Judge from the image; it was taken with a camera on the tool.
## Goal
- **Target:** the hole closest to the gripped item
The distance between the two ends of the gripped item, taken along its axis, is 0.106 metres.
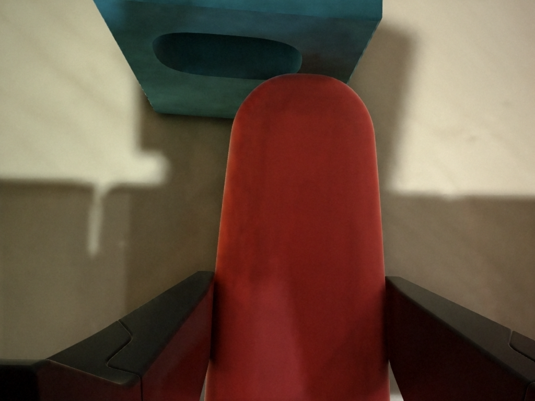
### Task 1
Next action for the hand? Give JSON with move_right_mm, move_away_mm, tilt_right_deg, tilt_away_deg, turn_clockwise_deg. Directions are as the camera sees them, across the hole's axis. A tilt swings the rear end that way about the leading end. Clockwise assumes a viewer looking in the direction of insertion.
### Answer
{"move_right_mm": -18.8, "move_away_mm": -1.4, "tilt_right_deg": -2, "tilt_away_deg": -3, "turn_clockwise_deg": 0}

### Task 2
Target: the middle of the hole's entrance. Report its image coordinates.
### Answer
(228, 58)

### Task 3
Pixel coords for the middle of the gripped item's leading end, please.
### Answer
(303, 79)

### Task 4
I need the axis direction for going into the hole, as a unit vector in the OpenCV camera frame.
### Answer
[0.06, -0.98, 0.17]

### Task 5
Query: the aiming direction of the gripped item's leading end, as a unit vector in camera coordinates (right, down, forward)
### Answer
[0.03, -0.99, 0.12]

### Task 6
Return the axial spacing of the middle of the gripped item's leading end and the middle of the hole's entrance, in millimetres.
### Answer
3.5

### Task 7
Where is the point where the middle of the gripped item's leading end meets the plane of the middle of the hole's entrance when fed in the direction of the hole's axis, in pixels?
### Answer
(303, 66)

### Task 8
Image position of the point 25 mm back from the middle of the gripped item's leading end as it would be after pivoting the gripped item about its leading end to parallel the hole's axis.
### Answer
(298, 178)
